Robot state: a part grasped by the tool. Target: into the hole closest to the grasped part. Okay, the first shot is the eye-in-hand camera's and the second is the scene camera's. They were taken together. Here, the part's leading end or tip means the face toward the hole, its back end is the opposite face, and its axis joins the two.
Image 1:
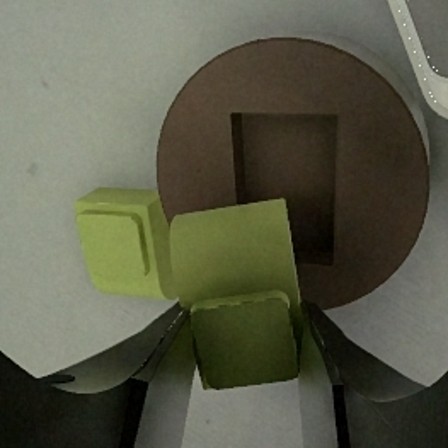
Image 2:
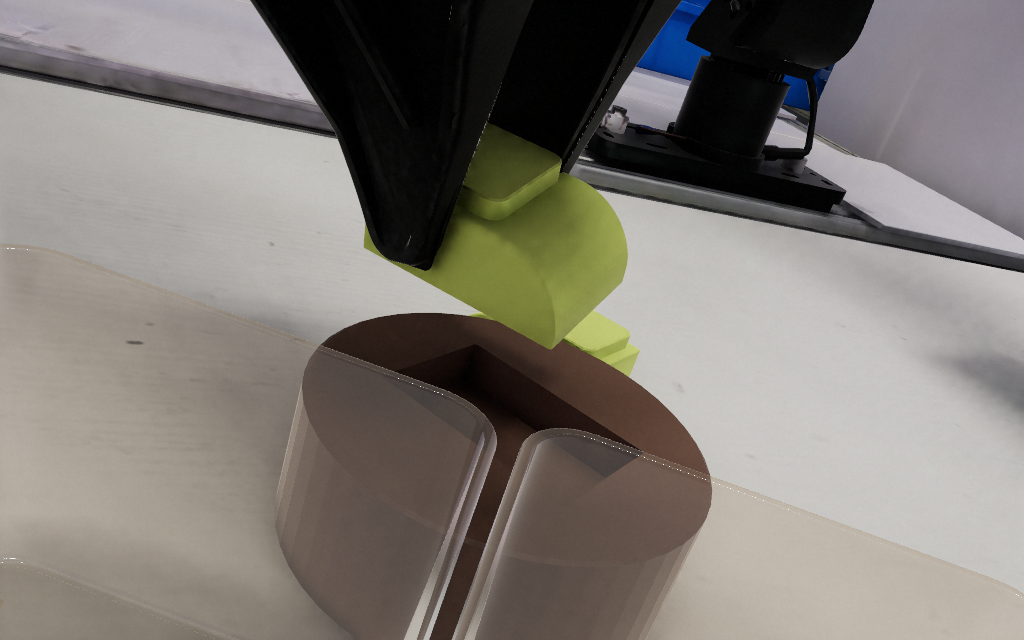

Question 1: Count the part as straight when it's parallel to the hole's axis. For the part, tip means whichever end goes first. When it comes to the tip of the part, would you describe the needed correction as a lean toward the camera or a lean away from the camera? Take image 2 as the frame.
Toward
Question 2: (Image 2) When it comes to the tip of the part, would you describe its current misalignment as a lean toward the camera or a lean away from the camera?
Away
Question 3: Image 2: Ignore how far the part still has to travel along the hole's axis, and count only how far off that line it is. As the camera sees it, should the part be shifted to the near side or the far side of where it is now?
the near side
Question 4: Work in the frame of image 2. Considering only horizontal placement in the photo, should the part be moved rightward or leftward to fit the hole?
It should be moved rightward.
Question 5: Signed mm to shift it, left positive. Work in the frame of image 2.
-14 mm
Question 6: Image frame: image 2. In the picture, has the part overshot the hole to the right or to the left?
It has overshot to the left.
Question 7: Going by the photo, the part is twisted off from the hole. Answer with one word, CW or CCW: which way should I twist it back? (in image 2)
CW
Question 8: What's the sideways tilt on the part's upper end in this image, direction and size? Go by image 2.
Left, 4.6°
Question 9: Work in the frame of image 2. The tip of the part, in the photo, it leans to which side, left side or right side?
right
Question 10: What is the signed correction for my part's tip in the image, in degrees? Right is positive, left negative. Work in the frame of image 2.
-4.6°
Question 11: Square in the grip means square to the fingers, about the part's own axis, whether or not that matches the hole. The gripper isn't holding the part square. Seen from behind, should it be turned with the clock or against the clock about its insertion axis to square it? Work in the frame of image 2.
It should be turned with the clock.
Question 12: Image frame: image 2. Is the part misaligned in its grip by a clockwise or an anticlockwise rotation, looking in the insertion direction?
Anticlockwise
